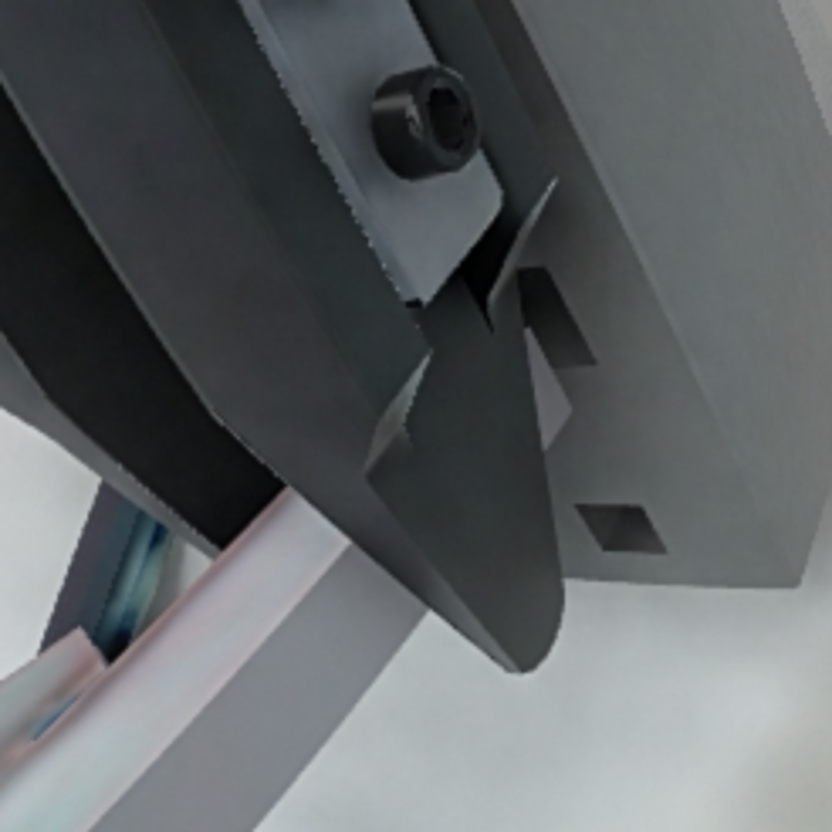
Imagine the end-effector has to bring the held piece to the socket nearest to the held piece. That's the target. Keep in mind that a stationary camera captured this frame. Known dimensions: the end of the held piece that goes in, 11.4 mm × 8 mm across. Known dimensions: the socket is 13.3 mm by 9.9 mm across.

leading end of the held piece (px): (496, 375)
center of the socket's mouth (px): (500, 323)
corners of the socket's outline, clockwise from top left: (406, 281), (545, 265), (598, 365), (462, 372)
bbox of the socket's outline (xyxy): [406, 265, 598, 372]
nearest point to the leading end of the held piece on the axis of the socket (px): (493, 334)
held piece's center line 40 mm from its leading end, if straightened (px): (210, 804)
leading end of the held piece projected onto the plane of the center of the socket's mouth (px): (503, 365)

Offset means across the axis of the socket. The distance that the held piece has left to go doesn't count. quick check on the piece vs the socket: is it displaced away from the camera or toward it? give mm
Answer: away from the camera, 4.4 mm

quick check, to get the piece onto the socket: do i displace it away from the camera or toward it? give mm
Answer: toward the camera, 4.4 mm

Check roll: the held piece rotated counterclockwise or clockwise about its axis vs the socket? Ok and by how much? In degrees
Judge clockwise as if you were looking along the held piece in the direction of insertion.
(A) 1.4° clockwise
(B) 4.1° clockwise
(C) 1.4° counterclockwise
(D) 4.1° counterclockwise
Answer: D

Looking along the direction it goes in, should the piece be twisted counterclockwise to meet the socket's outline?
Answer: No.

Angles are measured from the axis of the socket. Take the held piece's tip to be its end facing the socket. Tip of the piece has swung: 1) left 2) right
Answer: 2

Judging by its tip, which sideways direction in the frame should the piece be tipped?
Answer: Left

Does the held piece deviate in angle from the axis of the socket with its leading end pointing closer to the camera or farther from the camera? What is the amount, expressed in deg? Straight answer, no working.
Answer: farther, 5.9°
